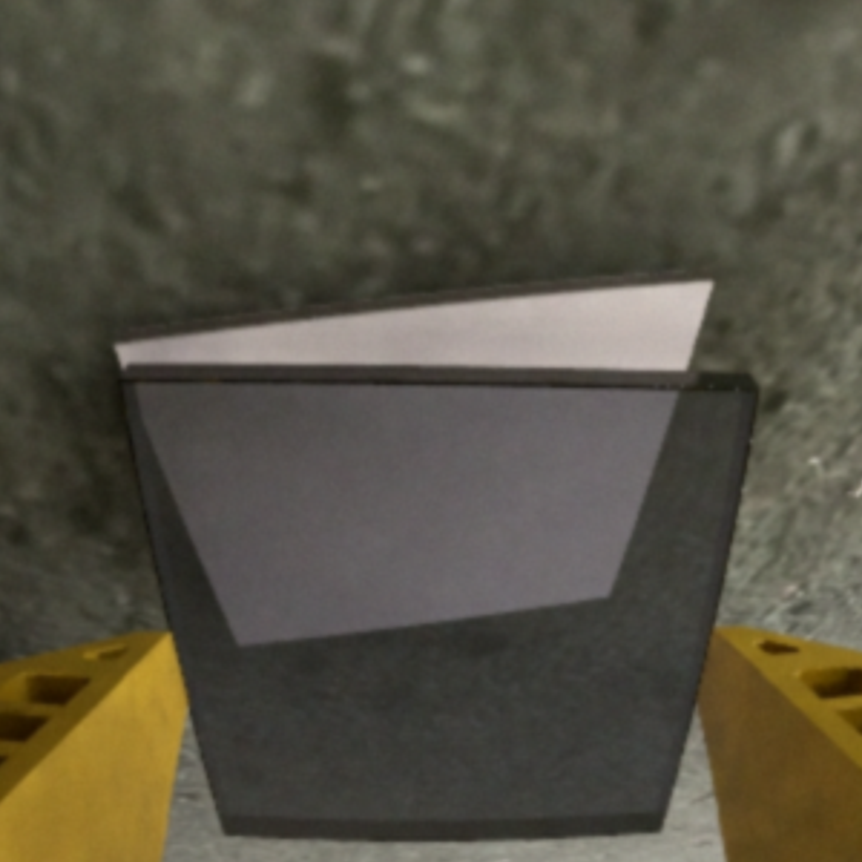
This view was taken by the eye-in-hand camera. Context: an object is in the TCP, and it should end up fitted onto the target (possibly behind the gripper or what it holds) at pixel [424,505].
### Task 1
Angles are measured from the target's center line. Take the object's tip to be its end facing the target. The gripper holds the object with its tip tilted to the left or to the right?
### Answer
The tip is tilted to the right.
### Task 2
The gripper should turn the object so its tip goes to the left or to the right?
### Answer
So the tip goes to the left.
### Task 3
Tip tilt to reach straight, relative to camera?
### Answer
24° toward the camera.
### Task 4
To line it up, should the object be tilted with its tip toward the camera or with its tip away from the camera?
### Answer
Tilt it 24° with its tip toward the camera.
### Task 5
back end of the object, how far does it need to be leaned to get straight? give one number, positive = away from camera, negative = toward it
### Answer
+24°
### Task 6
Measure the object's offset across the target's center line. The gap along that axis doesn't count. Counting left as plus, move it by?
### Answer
-0.9 mm
